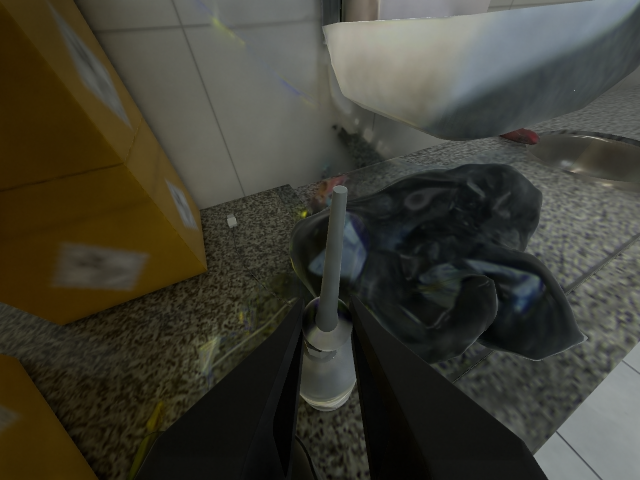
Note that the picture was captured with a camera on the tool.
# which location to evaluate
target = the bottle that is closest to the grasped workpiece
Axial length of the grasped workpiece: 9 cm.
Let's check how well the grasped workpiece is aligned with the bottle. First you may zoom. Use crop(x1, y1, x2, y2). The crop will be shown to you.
crop(190, 180, 380, 370)
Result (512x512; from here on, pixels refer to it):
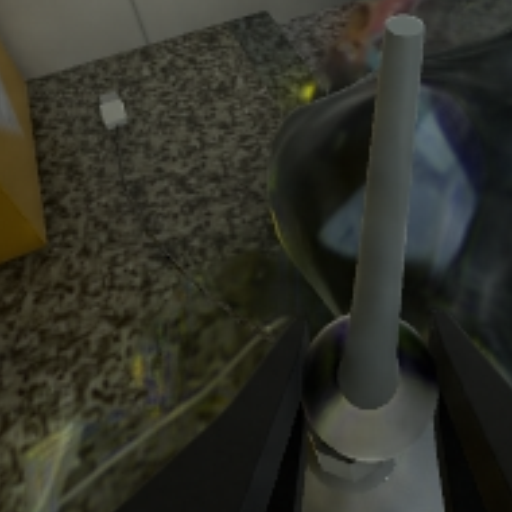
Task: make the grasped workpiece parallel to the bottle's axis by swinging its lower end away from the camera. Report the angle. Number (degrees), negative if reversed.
-14
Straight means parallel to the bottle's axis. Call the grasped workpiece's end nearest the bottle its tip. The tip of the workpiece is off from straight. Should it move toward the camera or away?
toward
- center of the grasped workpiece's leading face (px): (370, 393)
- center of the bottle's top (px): (348, 415)
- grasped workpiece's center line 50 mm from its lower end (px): (366, 346)
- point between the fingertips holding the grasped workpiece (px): (368, 339)
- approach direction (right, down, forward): [0.05, 0.68, 0.73]
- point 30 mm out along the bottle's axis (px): (340, 358)
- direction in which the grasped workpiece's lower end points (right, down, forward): [0.04, 0.49, 0.87]
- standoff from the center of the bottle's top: 11 mm
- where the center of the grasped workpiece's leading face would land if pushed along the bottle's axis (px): (371, 412)
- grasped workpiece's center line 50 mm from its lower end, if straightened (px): (363, 261)
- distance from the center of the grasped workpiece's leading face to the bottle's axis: 5 mm
